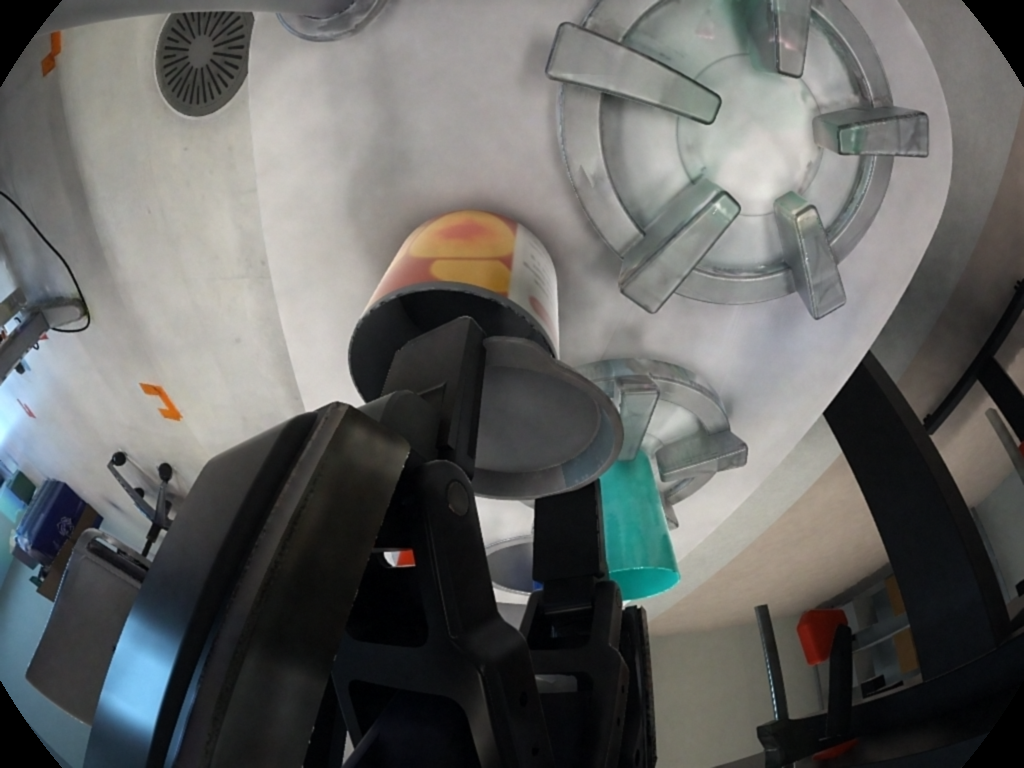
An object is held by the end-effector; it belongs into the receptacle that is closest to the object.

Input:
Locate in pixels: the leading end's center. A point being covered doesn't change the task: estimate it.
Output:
[504, 419]
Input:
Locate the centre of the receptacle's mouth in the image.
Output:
[450, 382]
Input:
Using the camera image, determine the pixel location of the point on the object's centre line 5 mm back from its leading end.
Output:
[503, 433]
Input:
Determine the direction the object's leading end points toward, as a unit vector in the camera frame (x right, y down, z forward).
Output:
[0.06, -0.73, 0.68]
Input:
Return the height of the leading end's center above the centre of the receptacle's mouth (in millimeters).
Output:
6 mm
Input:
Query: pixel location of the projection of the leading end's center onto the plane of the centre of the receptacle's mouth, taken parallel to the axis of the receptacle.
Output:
[505, 403]
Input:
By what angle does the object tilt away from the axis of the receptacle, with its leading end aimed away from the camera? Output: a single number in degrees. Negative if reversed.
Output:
-4
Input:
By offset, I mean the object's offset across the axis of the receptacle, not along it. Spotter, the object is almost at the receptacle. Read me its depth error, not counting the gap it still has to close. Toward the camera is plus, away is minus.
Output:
-5 mm
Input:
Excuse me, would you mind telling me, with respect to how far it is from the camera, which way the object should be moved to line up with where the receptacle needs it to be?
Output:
Nearer the camera
